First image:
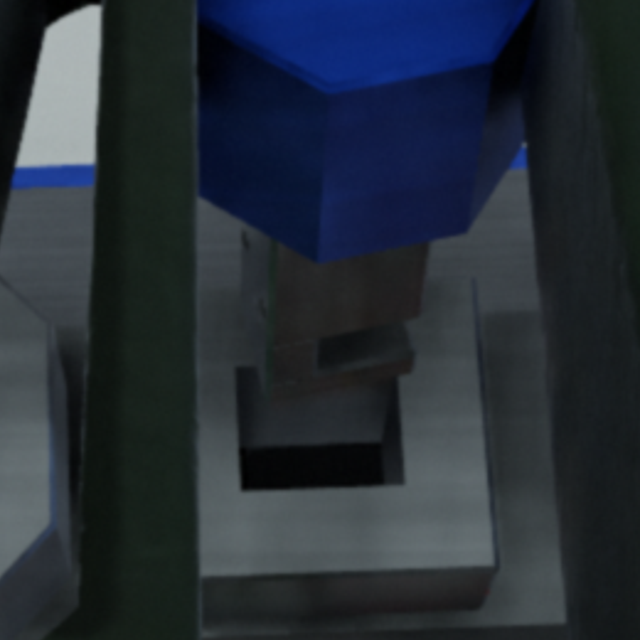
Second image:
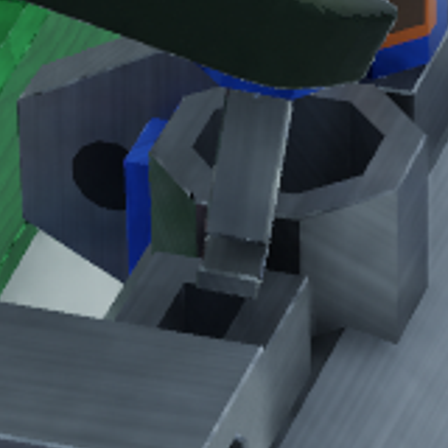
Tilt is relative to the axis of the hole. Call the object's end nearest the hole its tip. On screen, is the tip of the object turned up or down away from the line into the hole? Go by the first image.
down

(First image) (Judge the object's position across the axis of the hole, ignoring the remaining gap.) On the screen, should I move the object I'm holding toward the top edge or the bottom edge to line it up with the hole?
bottom

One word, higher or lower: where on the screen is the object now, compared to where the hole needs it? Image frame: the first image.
higher

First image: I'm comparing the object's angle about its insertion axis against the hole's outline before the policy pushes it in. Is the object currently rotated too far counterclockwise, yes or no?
Yes.
